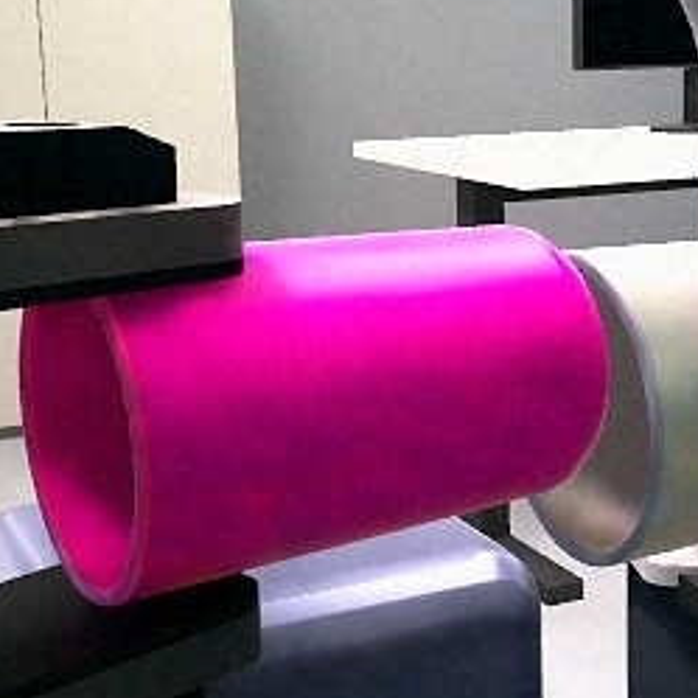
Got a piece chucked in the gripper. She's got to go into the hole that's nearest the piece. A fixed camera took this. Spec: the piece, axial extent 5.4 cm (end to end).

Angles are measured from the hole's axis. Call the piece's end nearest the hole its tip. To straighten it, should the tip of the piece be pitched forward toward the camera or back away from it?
The tip should be pitched forward toward the camera.
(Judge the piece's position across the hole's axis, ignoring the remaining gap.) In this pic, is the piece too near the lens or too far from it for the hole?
Too near
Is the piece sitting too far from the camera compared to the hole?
No
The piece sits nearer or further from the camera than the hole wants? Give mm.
Nearer, 1 mm.
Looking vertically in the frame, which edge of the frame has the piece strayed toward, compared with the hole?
The top edge
